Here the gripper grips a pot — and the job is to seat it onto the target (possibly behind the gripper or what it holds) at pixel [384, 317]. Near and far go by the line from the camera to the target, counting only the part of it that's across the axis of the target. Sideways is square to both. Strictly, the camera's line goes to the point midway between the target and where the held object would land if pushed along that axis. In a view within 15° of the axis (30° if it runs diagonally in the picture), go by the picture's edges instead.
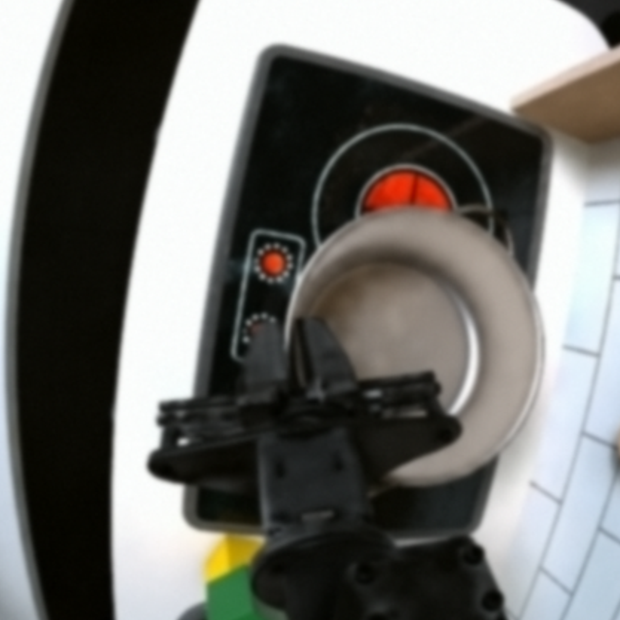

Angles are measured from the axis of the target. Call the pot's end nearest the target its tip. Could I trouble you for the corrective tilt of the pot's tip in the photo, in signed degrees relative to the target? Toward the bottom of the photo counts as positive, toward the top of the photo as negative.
-12°
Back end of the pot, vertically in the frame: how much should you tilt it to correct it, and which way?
12°, down
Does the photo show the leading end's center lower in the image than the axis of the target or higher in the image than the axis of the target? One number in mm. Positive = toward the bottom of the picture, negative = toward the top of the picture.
15.1
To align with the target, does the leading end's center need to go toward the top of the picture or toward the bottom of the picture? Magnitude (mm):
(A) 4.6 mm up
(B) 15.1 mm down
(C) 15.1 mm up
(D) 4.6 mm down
C
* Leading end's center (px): (388, 349)
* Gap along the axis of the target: 17.3 mm
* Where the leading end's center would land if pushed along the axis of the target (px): (378, 344)
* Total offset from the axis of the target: 15.3 mm
